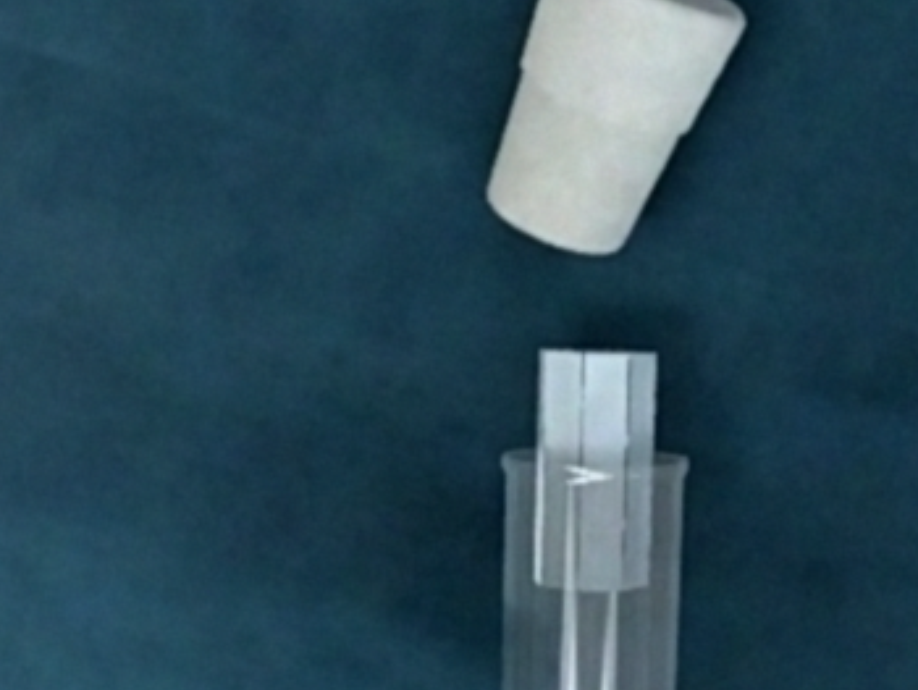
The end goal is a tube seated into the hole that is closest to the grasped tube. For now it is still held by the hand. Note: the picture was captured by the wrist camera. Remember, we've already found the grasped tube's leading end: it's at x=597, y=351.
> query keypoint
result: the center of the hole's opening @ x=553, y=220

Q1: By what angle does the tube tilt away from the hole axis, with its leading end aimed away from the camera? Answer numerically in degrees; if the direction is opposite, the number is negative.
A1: 21
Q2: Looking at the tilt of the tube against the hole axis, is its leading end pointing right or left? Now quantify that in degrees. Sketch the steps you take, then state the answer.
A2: Leading end at x=597, y=351
30 mm back along its center line: x=589, y=632
If it were straight, that would be at x=499, y=576
The difference has a component of 98.9 px right
At about 9.05 px/mm, that's 98.9 / 9.05 = 10.9 mm
Its rear end leans asin(10.9 / 30) = 21° that way, so its leading end points left
=> 21 deg left
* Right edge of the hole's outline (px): x=612, y=245
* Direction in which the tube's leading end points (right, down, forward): [0.02, -1.00, -0.09]
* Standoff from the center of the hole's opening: 11.8 mm
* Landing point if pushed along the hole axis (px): x=640, y=253
